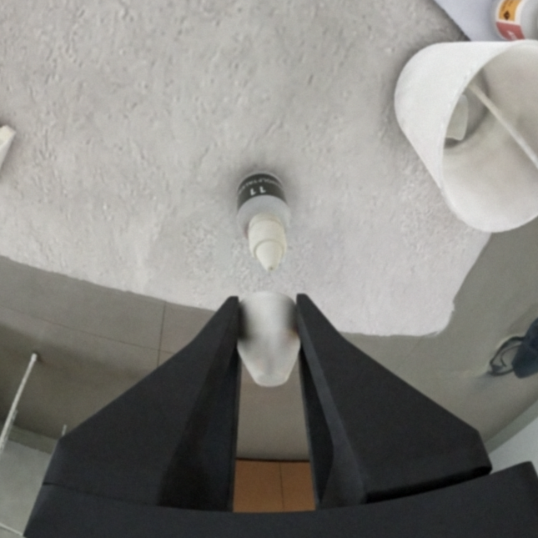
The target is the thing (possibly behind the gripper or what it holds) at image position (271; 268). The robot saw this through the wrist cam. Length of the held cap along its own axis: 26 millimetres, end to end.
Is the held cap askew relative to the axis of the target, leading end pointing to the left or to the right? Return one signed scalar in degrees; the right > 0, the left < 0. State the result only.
0
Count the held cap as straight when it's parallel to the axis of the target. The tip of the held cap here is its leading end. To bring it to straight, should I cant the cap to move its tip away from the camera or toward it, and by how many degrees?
Tip away from the camera, 4°
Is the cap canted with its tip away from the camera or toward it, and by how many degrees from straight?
Tip toward the camera, 4°
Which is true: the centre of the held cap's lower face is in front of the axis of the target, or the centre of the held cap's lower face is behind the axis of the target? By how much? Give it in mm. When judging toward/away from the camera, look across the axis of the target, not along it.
behind, 7 mm
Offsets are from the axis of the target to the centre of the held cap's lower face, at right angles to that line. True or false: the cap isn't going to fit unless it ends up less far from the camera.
True
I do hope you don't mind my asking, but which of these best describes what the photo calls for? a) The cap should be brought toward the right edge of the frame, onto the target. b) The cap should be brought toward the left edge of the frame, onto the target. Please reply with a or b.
a
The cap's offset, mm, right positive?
-3 mm
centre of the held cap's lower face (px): [266, 310]
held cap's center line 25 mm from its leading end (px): [271, 378]
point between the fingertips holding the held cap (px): [268, 309]
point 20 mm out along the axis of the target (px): [275, 312]
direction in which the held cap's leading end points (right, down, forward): [-0.05, -0.57, 0.82]
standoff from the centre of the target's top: 12 mm
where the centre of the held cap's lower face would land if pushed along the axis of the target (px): [264, 284]
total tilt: 4°
